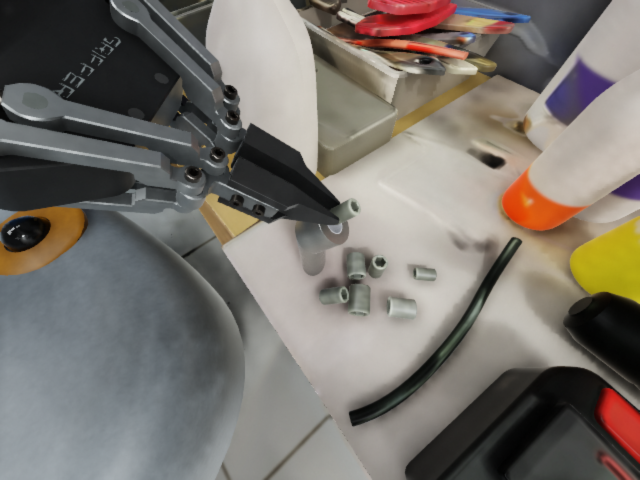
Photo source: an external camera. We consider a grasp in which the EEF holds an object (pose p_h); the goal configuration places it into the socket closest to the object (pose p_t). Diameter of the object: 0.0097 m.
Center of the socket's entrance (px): (334, 223)
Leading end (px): (333, 217)
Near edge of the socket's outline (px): (328, 226)
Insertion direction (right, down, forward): [-0.67, 0.28, 0.68]
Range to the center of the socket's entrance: 14.7 cm
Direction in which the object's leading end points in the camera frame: [-0.64, 0.29, 0.71]
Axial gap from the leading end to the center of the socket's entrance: 0.005 m
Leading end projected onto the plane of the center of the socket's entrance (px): (328, 220)

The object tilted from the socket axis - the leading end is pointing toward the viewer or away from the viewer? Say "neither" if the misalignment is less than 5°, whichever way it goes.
neither

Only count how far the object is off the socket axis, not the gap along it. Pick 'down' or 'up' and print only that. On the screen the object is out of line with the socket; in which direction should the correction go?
down

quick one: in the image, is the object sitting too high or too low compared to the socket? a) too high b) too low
a

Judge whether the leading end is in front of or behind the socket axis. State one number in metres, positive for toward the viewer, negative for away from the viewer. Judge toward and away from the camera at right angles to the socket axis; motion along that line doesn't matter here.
0.004

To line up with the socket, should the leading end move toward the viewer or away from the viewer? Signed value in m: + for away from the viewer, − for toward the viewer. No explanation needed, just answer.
0.004
